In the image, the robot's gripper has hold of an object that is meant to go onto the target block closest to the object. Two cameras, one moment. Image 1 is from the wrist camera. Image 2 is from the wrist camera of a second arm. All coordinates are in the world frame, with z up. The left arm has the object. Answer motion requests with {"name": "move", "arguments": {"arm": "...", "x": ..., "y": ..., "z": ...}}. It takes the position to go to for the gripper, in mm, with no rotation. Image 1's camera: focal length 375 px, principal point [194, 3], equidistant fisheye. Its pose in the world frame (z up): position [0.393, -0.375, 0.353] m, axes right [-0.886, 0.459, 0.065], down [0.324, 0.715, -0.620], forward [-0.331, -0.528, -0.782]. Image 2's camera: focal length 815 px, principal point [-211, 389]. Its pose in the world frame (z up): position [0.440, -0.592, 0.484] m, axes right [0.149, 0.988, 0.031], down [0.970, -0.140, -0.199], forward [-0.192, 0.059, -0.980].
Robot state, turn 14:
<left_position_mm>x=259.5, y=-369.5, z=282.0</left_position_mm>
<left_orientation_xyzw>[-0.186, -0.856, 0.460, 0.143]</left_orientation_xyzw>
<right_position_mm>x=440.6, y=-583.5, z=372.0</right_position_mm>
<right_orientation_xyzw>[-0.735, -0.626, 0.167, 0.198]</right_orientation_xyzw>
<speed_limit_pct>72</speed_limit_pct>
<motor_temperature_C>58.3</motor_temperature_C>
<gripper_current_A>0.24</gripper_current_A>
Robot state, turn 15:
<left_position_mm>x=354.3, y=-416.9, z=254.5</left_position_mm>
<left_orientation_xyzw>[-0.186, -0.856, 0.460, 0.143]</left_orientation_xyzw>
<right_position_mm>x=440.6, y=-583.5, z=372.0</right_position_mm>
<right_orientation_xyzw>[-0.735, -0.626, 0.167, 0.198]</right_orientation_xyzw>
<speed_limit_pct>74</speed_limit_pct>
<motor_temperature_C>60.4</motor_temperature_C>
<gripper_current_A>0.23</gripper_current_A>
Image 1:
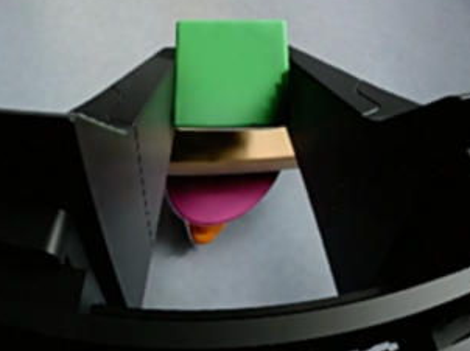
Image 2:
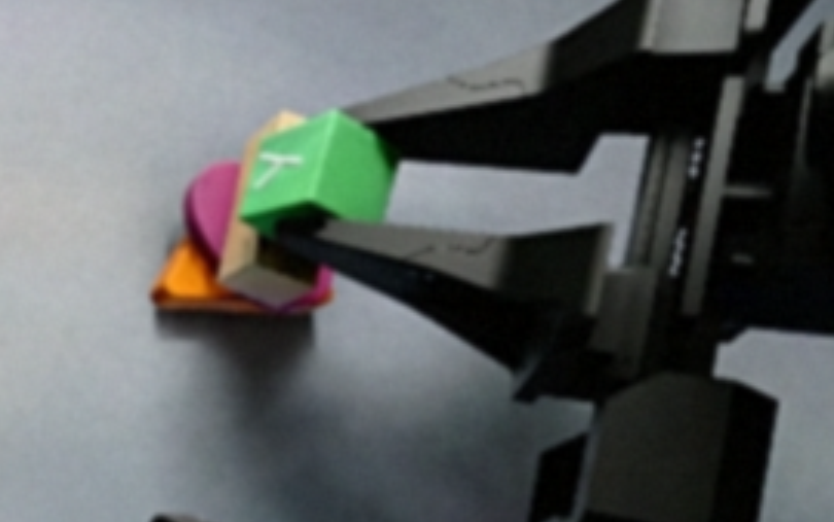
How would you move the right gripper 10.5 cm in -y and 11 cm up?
{"name": "move", "arguments": {"arm": "right", "x": 440.6, "y": -688.5, "z": 482.0}}

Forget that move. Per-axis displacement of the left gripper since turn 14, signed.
x=94.8, y=-47.4, z=-27.5

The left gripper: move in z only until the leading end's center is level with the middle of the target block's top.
{"name": "move", "arguments": {"arm": "left", "x": 354.3, "y": -416.9, "z": 245.5}}
